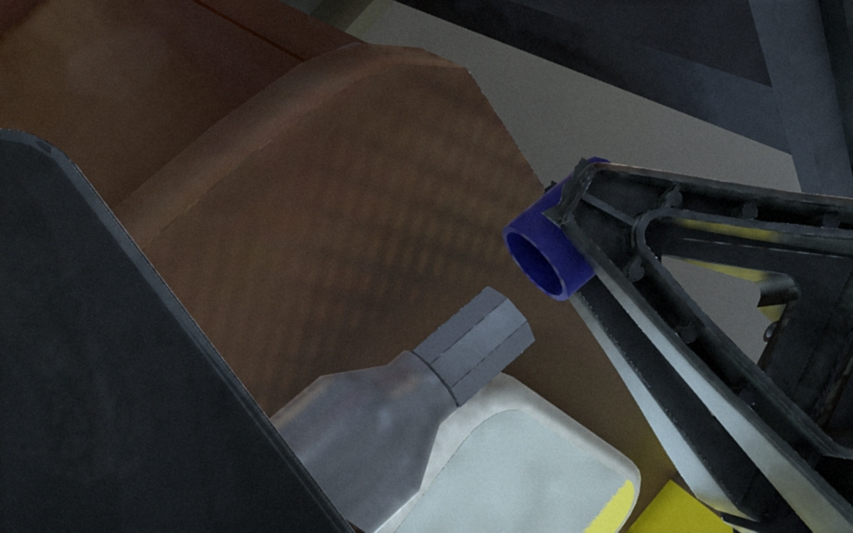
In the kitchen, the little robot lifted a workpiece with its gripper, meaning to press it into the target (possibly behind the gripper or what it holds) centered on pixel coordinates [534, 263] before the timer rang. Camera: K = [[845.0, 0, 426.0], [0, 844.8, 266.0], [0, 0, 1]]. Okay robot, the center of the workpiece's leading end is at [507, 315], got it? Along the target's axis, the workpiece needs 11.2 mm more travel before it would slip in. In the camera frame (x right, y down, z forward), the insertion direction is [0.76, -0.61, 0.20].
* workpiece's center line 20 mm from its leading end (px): [426, 387]
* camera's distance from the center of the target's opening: 16.1 cm
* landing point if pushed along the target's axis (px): [553, 277]

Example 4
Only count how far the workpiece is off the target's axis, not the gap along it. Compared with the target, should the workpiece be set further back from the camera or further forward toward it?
Further back

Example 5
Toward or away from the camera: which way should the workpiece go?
Away from the camera

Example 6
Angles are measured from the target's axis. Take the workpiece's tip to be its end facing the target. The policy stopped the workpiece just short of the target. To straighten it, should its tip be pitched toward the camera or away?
Its tip should be pitched toward the camera.

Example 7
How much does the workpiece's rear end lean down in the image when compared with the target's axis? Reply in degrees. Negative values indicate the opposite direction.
1
